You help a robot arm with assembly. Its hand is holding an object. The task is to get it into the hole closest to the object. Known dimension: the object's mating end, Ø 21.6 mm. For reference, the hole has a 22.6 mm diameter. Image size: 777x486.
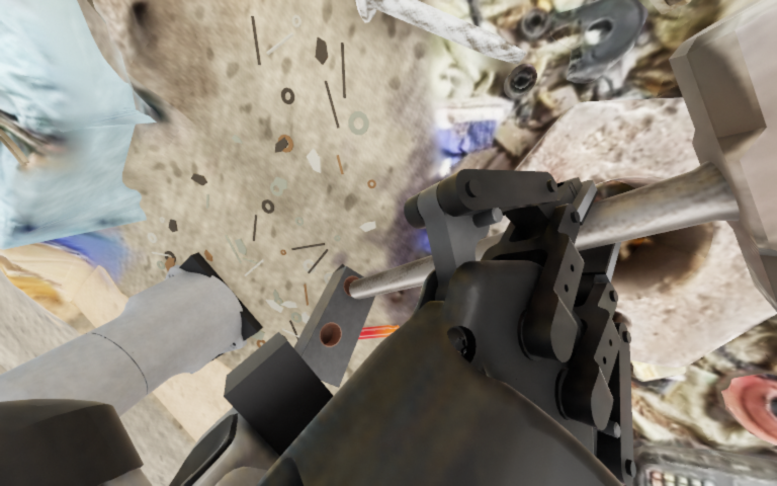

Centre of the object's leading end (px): (356, 289)
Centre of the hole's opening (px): (353, 286)
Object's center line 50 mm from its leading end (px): (384, 282)
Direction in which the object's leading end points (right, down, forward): [-0.65, 0.29, 0.70]
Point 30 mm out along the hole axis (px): (364, 282)
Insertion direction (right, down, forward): [-0.54, 0.28, 0.79]
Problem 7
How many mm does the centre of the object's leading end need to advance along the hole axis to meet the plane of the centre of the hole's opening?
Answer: Hard to tell at this size: roughly 0 to 22 mm. A closer look would settle it.
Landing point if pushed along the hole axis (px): (351, 291)
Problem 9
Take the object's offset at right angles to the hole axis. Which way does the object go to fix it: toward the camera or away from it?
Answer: Away from the camera, 4 mm.
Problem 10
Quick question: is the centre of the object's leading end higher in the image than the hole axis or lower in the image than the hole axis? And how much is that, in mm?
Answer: Lower, 5 mm
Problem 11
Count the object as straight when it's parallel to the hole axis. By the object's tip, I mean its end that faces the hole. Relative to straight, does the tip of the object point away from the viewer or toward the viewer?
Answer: toward
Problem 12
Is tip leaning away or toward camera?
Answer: toward
